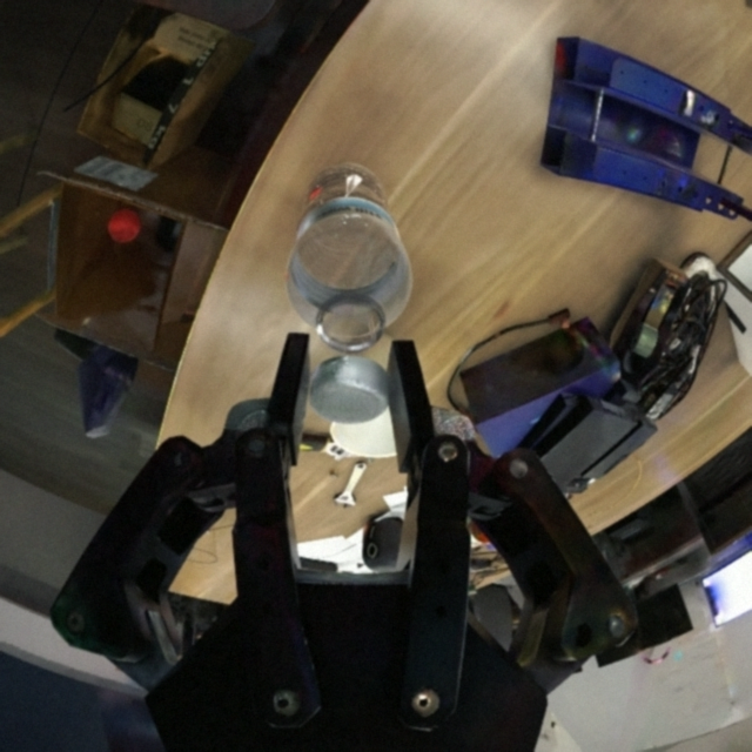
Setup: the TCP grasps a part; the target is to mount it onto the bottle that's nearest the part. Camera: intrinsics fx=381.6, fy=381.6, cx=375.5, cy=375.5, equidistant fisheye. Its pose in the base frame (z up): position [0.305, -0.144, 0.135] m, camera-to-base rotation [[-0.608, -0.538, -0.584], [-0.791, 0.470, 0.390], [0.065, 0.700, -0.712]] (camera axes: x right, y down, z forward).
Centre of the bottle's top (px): (349, 337)
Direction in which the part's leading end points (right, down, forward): [-0.04, -0.83, 0.56]
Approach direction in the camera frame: [-0.06, -0.70, 0.71]
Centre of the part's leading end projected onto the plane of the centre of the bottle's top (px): (348, 329)
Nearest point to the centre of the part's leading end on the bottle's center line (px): (350, 387)

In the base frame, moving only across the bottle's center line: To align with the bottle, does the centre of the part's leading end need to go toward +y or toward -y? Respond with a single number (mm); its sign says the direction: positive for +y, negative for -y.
2.4

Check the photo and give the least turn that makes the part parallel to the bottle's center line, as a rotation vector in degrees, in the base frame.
[8, 8, 0]

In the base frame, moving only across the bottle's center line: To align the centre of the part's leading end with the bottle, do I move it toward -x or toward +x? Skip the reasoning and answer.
-x

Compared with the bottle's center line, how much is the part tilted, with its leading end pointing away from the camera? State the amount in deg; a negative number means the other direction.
-11

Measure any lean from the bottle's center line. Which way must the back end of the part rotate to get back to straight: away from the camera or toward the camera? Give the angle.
Toward the camera, 11°

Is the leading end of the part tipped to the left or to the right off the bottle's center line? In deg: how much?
Right, 1°

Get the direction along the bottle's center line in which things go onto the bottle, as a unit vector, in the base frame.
[0.00, 0.00, -1.00]

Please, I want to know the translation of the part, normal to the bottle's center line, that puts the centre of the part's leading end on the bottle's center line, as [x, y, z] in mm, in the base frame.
[-3.4, 2.4, 0.0]

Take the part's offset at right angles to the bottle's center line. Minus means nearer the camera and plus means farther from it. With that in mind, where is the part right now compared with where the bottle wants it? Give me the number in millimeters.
-4.1 mm

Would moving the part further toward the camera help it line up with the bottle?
No
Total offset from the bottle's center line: 4.2 mm
